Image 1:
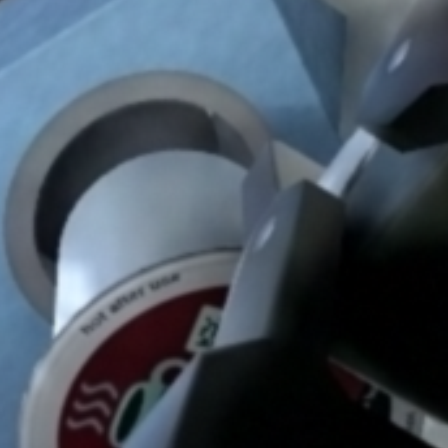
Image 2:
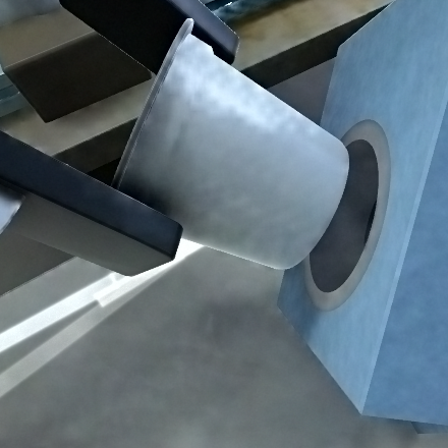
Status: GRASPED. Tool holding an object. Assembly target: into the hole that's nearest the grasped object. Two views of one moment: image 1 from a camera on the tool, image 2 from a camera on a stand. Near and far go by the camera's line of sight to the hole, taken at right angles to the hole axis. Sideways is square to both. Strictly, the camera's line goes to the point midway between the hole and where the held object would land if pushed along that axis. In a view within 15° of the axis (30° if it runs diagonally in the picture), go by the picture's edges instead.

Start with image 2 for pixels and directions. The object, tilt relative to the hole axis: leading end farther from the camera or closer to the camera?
farther

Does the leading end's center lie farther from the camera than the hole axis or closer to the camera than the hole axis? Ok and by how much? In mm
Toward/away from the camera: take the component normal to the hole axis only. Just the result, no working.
3.2 mm farther

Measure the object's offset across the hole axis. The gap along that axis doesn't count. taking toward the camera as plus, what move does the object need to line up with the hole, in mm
+3.2 mm

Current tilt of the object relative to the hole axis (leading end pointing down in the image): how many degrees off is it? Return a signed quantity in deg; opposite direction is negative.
12

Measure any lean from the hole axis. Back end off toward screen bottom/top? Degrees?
Toward screen top, 12°
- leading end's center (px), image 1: (172, 249)
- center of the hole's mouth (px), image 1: (151, 214)
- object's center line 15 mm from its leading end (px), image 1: (187, 300)
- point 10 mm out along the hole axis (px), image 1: (173, 240)
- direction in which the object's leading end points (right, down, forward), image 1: [-0.15, -0.38, 0.91]
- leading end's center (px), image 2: (309, 207)
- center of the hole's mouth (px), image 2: (338, 216)
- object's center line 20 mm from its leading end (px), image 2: (240, 173)
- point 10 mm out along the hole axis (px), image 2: (302, 207)
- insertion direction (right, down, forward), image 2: [0.95, 0.20, 0.23]
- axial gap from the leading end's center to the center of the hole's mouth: 7.1 mm
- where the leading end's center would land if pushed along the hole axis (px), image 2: (334, 213)
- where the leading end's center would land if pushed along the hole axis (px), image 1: (157, 230)
